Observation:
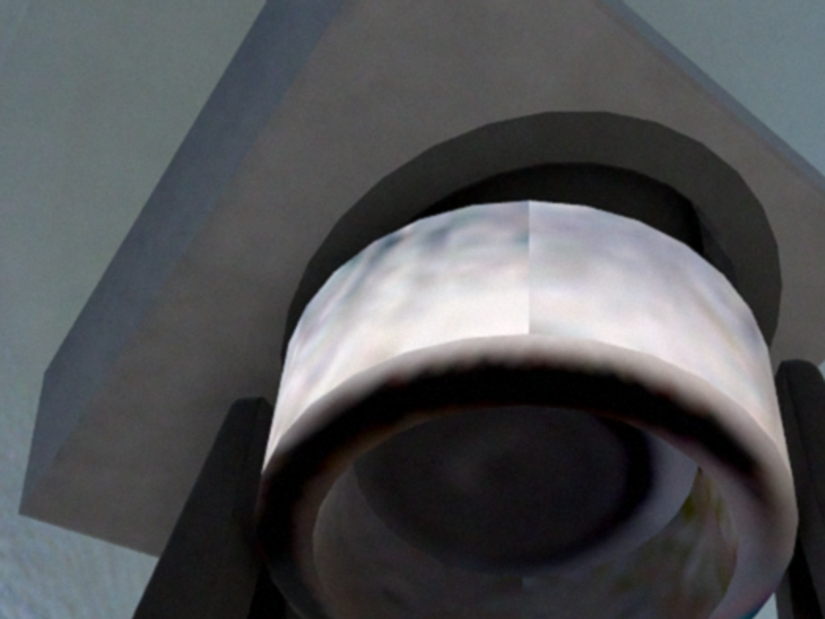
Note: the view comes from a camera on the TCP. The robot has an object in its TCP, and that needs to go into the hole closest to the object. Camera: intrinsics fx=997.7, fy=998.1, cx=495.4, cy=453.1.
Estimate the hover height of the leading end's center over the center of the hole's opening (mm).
20
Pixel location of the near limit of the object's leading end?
(442, 211)
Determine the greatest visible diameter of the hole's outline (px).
424
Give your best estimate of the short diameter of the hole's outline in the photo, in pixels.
328
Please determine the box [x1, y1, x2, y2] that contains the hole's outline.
[330, 162, 739, 509]
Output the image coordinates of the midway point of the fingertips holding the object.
(520, 398)
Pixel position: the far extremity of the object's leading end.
(586, 570)
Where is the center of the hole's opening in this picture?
(540, 359)
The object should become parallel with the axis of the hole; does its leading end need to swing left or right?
Left
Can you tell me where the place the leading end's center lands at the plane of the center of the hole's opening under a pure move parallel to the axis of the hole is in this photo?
(489, 323)
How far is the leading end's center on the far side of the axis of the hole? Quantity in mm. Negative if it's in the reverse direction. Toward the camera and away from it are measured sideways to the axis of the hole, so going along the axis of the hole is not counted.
-9
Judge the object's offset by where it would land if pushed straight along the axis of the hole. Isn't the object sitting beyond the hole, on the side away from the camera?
No
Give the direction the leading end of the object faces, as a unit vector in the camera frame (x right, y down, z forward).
[0.03, -0.69, 0.73]
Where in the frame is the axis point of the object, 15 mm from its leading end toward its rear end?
(524, 515)
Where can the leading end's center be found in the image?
(525, 419)
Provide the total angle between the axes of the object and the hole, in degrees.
14
